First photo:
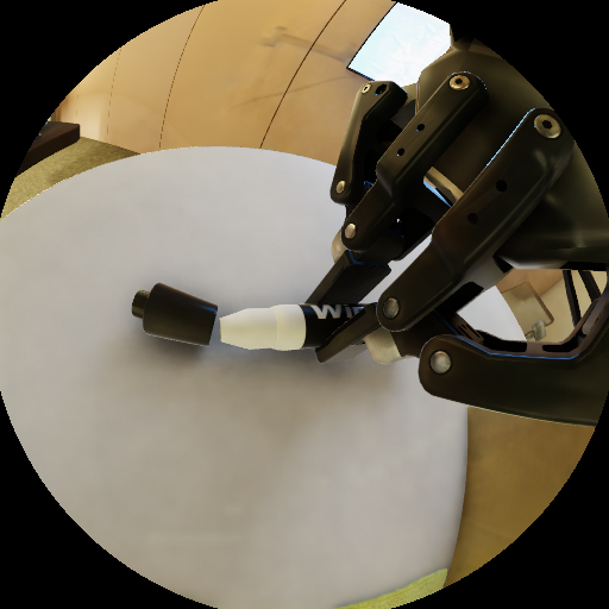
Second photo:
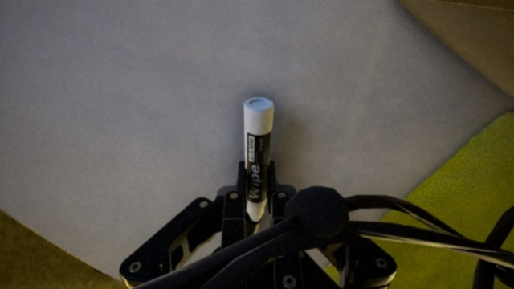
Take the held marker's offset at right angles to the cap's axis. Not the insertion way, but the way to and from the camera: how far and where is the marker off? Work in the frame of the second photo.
1.6 mm too close to the camera
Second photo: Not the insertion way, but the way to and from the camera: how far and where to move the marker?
1.6 mm farther from the camera
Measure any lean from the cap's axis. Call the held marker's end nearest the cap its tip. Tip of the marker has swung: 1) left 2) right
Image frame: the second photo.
2
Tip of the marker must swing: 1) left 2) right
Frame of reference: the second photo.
1
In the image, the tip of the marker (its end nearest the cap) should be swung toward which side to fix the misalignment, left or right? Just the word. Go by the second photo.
left
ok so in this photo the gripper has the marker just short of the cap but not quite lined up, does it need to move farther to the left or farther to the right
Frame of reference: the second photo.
farther to the left
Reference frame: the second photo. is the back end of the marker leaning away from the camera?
no
